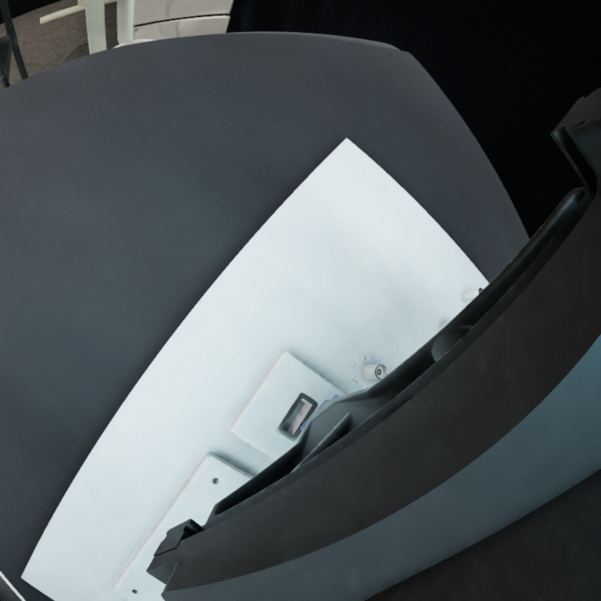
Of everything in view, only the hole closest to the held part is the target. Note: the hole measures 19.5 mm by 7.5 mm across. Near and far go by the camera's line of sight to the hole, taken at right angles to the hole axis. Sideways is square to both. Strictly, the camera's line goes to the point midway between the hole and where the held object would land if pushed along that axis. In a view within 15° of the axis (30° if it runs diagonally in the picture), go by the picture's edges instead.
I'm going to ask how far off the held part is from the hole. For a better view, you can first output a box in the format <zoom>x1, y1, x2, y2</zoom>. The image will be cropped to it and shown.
<zoom>250, 380, 350, 480</zoom>
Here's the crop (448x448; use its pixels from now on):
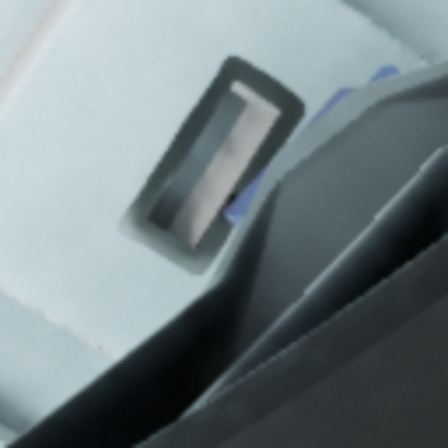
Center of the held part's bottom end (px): [303, 171]
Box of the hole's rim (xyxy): [144, 78, 284, 251]
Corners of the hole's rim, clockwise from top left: [235, 78], [284, 111], [195, 251], [144, 219]
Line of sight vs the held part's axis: 25°
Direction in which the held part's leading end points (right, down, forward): [-0.36, 0.30, 0.88]
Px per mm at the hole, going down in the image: 8.6
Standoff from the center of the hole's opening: 17 mm
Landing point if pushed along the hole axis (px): [241, 148]
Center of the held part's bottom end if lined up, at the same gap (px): [275, 190]
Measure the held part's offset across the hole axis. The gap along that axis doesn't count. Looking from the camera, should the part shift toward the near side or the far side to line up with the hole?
Near side
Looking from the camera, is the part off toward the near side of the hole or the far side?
Far side
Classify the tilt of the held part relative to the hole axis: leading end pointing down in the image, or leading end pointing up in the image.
Down
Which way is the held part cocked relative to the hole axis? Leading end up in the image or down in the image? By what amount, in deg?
6° down
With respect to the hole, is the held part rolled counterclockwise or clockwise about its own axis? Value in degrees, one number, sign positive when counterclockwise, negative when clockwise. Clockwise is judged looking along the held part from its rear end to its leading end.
-14
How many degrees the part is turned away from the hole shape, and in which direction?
14° clockwise
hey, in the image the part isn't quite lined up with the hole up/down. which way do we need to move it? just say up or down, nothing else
down
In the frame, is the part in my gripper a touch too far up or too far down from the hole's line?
up
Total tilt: 6°
